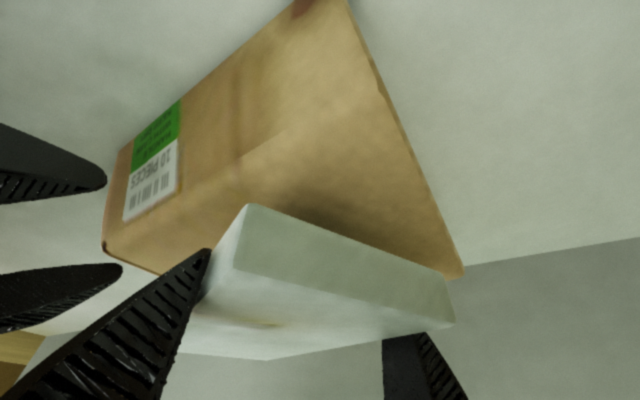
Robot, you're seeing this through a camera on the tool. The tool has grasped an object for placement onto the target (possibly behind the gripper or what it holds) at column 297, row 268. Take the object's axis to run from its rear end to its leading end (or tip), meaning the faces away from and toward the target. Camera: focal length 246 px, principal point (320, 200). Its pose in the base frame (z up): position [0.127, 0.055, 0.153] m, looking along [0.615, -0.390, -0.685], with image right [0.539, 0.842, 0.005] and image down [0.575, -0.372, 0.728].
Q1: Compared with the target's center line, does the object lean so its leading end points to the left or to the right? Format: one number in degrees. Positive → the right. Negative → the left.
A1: 1
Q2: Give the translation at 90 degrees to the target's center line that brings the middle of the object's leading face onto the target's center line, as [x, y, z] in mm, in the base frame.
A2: [11.0, 13.5, 0.0]
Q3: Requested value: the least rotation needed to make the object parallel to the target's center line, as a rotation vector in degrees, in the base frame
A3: [-4, -3, 0]
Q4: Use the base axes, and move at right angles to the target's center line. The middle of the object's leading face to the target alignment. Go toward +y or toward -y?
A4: +y
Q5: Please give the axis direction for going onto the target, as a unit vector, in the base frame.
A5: [0.00, 0.00, -1.00]
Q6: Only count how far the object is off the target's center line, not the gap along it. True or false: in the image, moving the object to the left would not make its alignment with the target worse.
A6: False
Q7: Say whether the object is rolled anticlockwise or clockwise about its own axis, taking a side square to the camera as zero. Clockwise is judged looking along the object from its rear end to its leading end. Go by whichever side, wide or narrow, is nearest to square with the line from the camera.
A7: clockwise
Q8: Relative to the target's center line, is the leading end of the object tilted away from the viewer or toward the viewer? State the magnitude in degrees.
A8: toward, 5 degrees
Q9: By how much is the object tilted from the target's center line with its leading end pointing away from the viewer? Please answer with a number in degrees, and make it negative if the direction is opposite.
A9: -5
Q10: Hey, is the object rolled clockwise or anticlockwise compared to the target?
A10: anticlockwise
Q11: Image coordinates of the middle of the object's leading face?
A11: (266, 300)
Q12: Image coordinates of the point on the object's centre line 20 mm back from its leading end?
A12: (260, 338)
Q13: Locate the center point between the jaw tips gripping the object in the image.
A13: (317, 244)
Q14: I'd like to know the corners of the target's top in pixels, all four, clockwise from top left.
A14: (102, 255), (378, 98), (464, 278), (270, 323)
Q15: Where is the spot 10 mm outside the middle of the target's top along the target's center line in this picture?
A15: (296, 282)
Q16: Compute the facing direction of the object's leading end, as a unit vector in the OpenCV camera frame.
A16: [0.03, -0.78, 0.62]
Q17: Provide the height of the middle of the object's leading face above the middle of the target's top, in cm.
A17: 2.25 cm
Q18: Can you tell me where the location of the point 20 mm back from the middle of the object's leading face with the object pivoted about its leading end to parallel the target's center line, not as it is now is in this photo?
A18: (260, 337)
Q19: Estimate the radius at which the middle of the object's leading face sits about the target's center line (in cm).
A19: 1.75 cm
